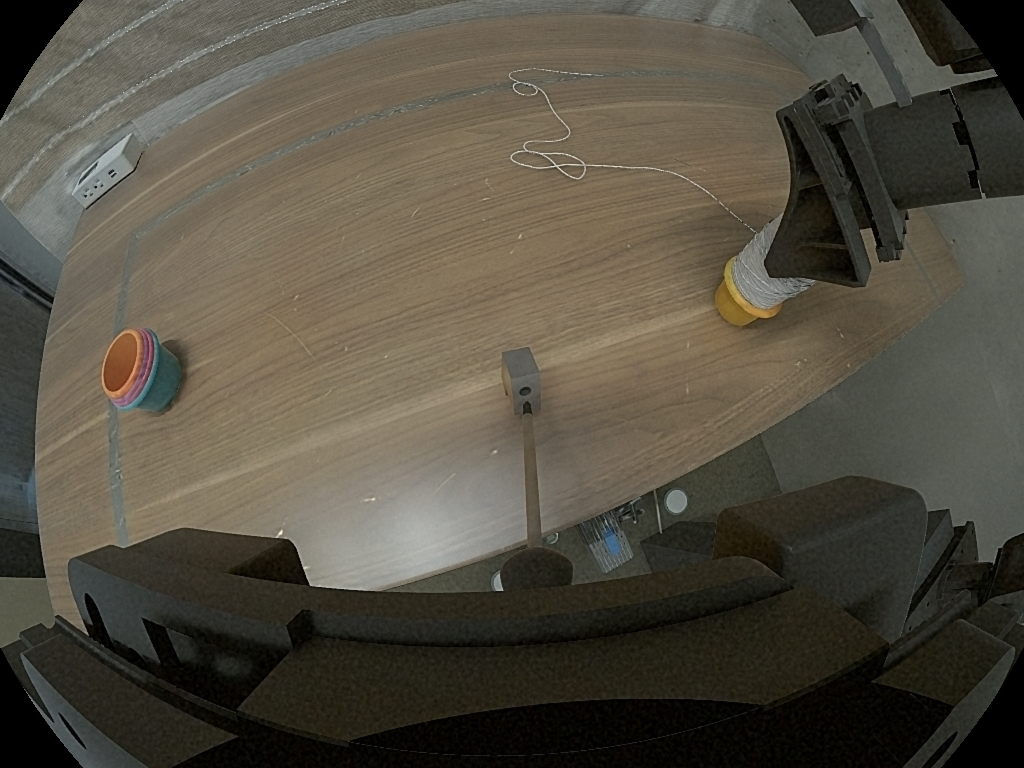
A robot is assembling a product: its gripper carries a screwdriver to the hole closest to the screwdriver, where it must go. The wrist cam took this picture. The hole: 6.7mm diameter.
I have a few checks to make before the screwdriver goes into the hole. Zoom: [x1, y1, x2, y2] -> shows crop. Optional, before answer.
[470, 360, 570, 460]
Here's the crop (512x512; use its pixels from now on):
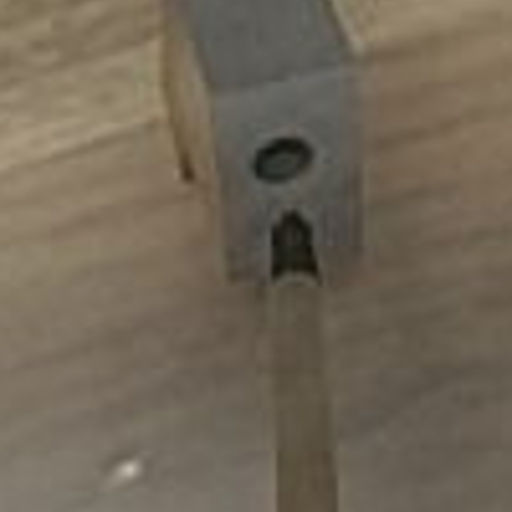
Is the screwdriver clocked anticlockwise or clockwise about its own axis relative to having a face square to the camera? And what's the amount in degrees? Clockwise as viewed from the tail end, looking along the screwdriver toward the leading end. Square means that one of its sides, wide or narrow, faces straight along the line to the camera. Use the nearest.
Can't tell exactly from this view: probably between 25° clockwise and 9° anticlockwise. I'd look again from closer, or from another side.
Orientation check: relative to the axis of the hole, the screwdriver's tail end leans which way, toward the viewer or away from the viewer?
Toward
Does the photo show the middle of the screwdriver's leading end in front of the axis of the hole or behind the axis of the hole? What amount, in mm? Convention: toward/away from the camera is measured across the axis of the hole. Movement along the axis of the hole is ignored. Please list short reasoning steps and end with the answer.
Leading end at [290, 215], hole at [282, 160]
Gap along the axis ≈ 2.6 mm
Pushed straight in, it lands at [285, 198]
Its miss has a component of 37.1 px away from the viewer
Scale that way ≈ 5.78 px/mm
Offset = 37.1 / 5.78 = 6.4 mm
Final answer: 6.4 mm behind
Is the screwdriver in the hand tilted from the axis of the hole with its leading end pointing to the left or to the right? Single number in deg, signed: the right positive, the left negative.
10
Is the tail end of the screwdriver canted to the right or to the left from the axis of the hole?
Left
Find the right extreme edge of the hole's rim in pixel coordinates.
[310, 150]
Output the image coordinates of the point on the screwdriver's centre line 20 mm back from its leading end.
[297, 329]
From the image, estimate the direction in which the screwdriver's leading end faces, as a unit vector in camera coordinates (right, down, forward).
[0.00, -0.57, 0.82]
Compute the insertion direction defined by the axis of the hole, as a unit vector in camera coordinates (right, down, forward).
[-0.23, -0.69, 0.69]
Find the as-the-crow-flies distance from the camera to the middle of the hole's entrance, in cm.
22.9 cm
